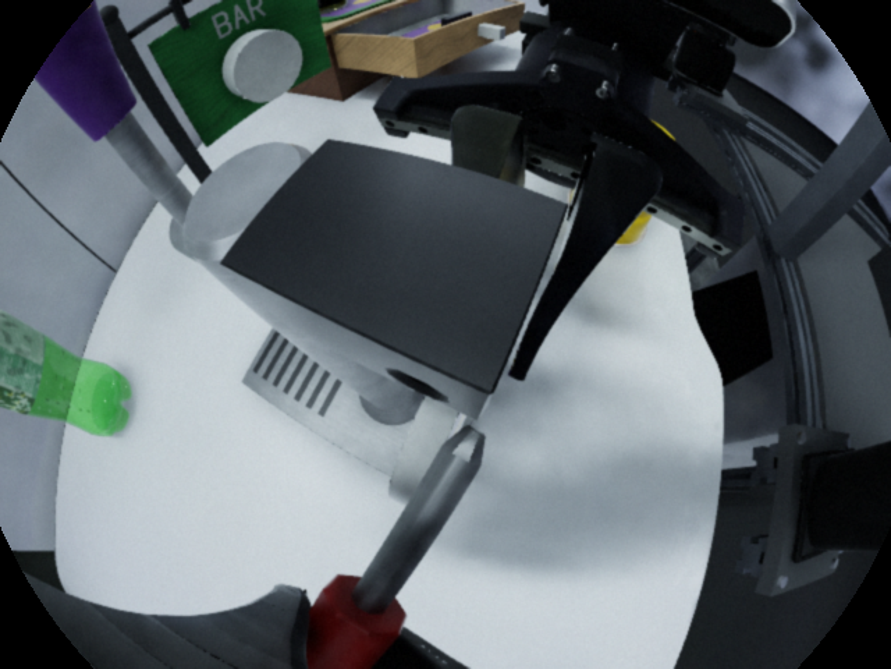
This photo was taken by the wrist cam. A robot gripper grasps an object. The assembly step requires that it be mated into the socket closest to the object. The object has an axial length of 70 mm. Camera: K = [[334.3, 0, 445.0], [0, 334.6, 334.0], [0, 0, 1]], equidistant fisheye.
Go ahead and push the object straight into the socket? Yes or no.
No. Tilt the object's rear end 3.1° to the right and 11.7° toward the viewer, pivoting on its leading end. Shift the object 10 mm to the left and 4 mm toward the viewer. Then slide it straight in.

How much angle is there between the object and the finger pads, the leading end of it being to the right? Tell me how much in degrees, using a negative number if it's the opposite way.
0.2

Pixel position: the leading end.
[476, 429]

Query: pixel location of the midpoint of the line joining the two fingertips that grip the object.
[324, 636]

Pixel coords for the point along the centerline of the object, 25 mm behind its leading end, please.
[392, 565]

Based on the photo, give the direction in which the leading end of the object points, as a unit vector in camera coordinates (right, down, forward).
[0.48, -0.87, 0.11]

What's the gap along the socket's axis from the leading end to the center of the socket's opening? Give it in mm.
2 mm

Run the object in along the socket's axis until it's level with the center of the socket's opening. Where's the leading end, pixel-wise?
[481, 418]

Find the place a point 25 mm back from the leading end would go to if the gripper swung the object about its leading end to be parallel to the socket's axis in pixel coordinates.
[396, 584]
